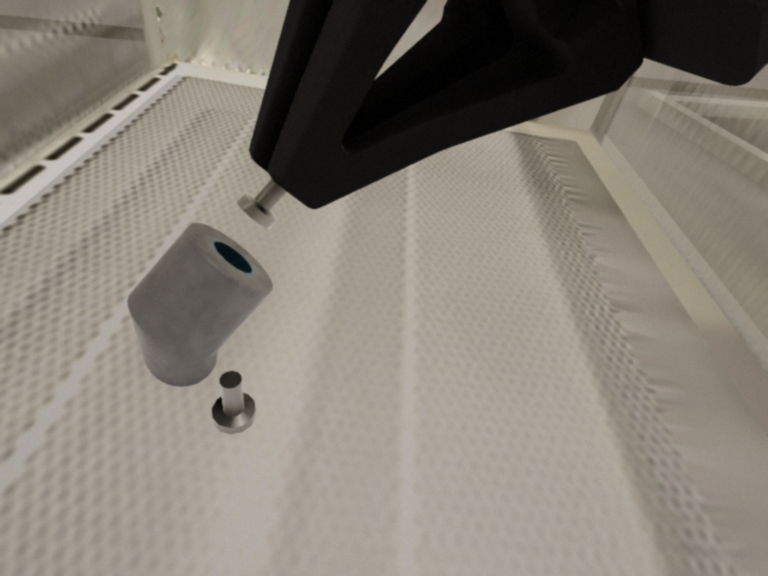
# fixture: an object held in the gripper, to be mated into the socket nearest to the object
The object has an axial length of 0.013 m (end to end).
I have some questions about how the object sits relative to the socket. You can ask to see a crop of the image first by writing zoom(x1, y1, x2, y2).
zoom(120, 170, 260, 310)
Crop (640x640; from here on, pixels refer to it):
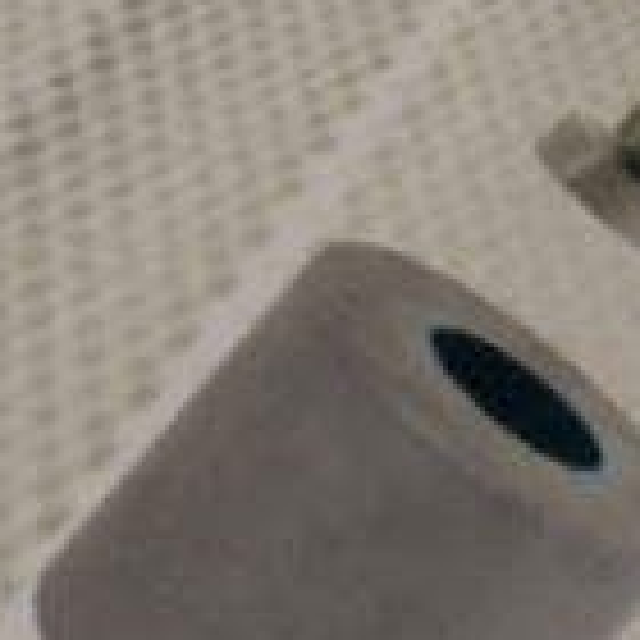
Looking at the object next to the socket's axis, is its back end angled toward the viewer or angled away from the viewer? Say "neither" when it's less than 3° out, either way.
neither
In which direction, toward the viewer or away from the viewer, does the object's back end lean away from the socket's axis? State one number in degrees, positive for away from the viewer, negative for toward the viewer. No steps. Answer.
0
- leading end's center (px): (611, 204)
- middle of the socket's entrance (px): (518, 398)
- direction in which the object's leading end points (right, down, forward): [-0.68, 0.72, 0.14]
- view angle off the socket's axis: 73°
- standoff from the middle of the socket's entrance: 10.4 mm
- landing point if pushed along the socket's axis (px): (474, 360)
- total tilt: 1°
